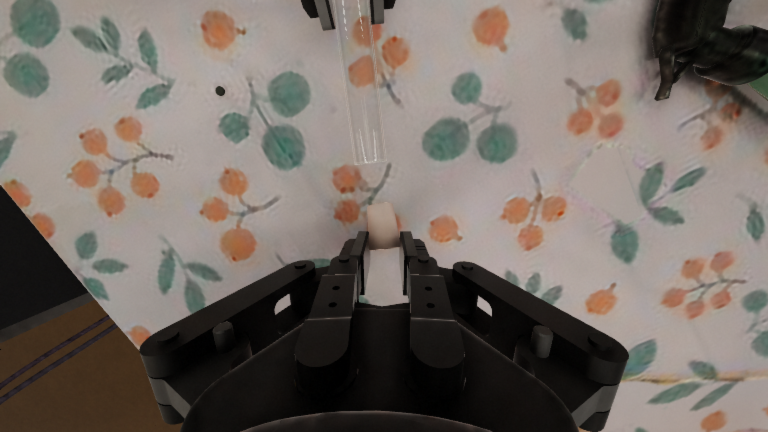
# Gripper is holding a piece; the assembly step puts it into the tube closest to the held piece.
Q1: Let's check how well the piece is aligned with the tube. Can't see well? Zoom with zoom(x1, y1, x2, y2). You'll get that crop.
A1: zoom(310, 120, 450, 260)
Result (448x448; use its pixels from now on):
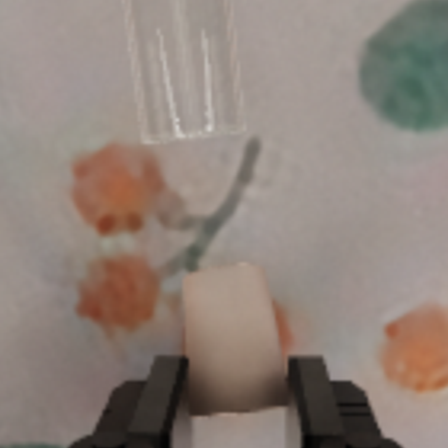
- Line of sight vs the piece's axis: 79.4 degrees
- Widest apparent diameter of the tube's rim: 91 px
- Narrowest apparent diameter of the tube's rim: 2 px
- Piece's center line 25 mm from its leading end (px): (239, 402)
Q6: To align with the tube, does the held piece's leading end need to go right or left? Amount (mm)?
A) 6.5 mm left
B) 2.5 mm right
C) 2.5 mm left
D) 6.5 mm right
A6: C
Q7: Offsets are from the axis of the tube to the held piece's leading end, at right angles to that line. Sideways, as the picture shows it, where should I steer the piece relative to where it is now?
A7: Further left
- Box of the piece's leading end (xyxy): [182, 263, 265, 281]
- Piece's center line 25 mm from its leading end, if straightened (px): (239, 396)
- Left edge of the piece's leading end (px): (182, 277)
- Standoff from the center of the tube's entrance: 25.8 mm
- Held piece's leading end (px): (224, 272)
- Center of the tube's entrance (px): (194, 137)
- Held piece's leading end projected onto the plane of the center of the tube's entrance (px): (207, 136)
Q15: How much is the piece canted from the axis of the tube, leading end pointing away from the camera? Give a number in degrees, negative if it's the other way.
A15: 18.8
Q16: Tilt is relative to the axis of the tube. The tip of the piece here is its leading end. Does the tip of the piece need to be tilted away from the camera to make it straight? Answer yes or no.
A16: no
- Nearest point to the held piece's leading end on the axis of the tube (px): (211, 274)
